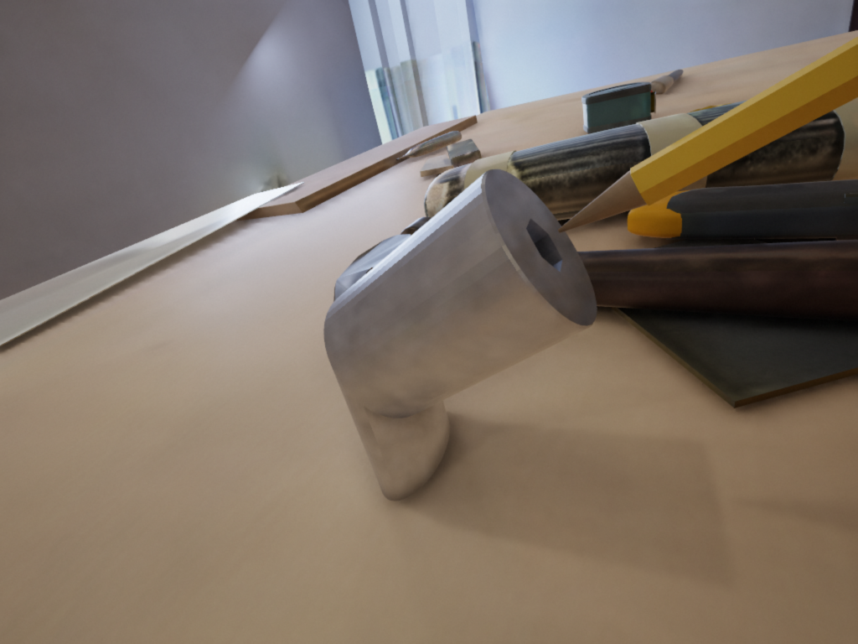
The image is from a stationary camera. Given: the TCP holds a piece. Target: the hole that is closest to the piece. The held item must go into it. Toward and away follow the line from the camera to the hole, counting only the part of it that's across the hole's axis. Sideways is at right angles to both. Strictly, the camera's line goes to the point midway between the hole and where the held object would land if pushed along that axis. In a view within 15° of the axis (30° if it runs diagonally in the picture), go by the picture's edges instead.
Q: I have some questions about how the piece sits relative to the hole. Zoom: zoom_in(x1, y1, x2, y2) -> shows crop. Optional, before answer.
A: zoom_in(500, 70, 740, 310)
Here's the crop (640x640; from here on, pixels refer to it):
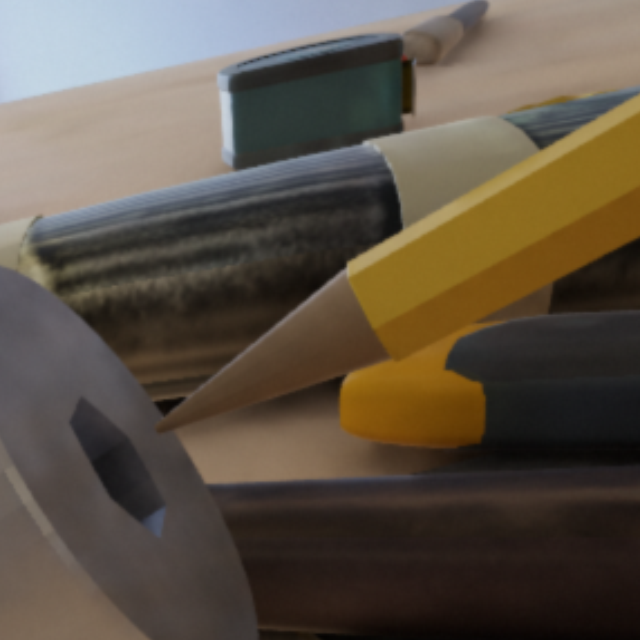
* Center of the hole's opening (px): [119, 465]
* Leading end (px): [157, 429]
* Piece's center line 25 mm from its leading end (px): [512, 235]
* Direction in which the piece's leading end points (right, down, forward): [-0.74, 0.38, 0.56]
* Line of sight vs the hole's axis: 73°
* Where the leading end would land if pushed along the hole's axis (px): [119, 454]

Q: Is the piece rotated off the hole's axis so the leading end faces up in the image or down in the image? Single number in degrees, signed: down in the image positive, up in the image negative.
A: -5

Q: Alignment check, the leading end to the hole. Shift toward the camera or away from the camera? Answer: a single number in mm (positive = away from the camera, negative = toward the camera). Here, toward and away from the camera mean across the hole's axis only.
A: -1.6

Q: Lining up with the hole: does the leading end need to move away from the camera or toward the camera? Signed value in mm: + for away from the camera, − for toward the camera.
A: -1.6
